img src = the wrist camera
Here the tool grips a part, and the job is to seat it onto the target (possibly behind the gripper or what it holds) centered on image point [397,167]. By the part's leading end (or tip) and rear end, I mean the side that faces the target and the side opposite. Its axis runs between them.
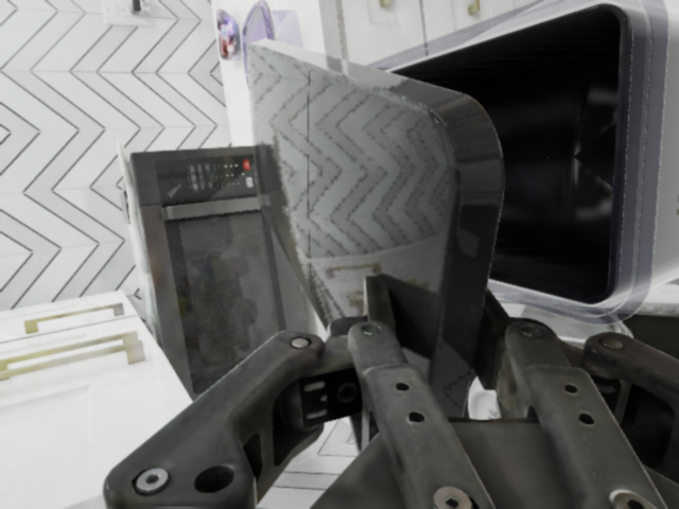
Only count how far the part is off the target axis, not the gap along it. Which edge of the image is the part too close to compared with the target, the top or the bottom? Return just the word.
bottom

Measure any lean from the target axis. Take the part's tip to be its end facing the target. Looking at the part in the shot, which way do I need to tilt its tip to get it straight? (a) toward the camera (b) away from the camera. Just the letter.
b

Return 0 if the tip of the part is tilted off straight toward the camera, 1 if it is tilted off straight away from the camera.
0

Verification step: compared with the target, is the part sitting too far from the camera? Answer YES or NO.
NO

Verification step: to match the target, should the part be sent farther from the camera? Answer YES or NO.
YES

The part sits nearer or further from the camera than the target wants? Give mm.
Nearer, 13 mm.
